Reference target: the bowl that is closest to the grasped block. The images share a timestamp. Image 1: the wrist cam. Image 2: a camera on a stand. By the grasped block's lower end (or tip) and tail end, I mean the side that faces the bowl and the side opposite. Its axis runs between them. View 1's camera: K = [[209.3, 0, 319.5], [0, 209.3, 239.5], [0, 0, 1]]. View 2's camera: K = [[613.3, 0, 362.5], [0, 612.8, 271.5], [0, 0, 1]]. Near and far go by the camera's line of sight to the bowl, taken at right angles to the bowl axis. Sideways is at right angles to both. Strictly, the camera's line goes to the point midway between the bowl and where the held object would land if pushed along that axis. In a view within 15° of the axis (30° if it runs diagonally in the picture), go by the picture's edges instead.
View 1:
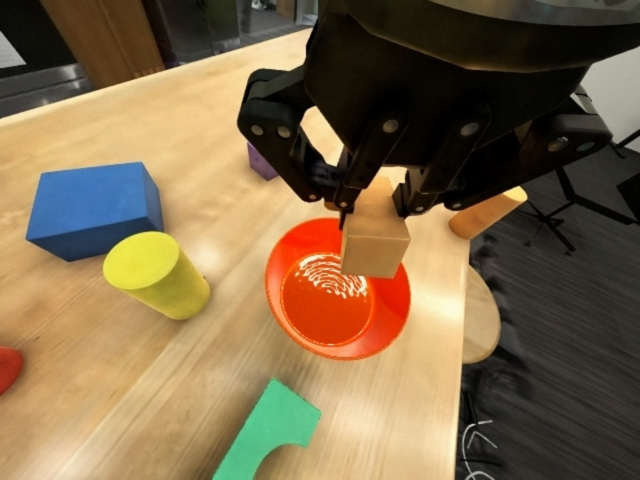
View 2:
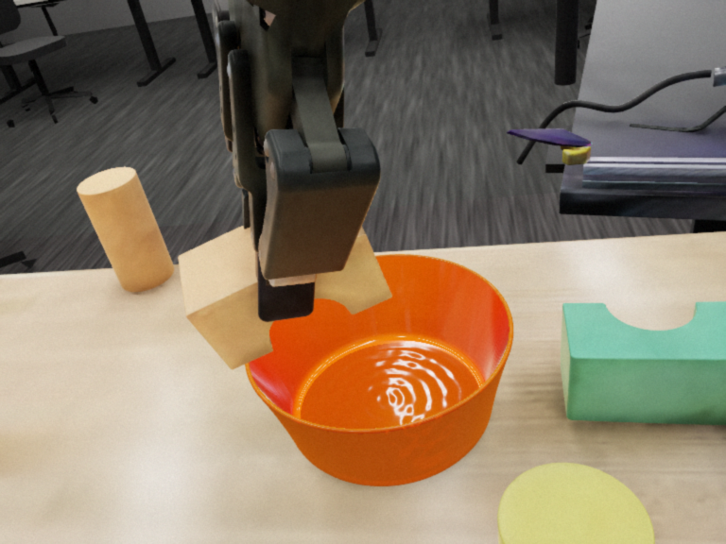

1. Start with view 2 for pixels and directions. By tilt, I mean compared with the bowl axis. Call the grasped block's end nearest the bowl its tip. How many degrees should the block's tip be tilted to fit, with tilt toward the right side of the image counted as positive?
-10°

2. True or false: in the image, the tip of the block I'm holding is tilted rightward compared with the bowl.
True

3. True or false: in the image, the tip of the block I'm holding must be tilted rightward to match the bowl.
False

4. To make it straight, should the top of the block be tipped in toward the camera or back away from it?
It should be tipped 10 degrees back away from the camera.

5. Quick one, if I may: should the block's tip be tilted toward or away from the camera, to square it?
Toward

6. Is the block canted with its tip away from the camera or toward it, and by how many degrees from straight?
Tip away from the camera, 10°

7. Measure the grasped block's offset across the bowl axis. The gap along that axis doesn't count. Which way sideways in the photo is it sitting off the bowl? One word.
left

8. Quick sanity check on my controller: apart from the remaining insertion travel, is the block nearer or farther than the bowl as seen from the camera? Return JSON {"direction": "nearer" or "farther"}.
{"direction": "farther"}
